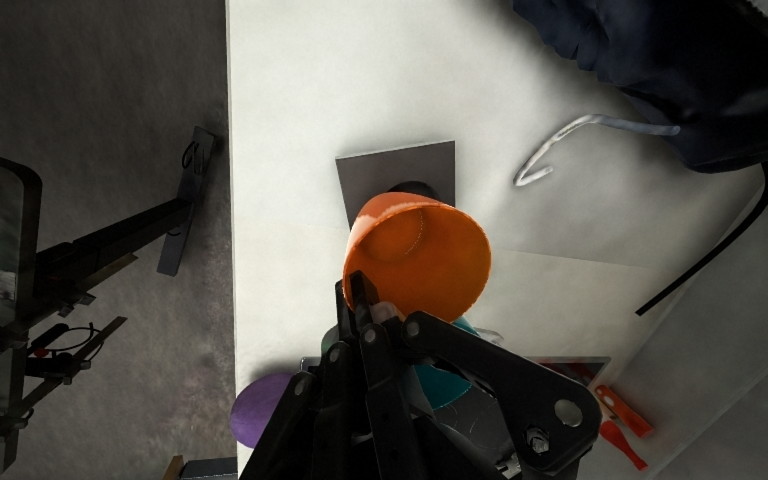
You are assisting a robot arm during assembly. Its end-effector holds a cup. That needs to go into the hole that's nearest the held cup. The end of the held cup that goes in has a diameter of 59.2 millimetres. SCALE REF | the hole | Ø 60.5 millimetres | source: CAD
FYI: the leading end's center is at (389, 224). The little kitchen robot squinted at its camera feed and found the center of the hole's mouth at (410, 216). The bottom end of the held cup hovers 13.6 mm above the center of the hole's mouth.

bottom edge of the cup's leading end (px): (388, 252)
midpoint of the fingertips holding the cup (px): (356, 284)
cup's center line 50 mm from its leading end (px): (405, 252)
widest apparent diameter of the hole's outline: 71 px
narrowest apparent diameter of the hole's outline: 64 px
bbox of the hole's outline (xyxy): [375, 181, 443, 248]
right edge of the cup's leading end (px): (420, 222)
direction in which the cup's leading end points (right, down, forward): [-0.18, -0.41, 0.89]
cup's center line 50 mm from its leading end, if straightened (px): (405, 251)
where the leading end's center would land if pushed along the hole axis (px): (386, 218)
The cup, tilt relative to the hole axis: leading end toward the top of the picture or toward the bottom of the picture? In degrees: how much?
up, 1 degree
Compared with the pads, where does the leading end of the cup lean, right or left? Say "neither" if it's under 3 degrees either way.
left
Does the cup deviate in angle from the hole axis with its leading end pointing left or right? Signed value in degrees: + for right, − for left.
0
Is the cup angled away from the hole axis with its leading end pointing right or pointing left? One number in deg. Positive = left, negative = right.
0
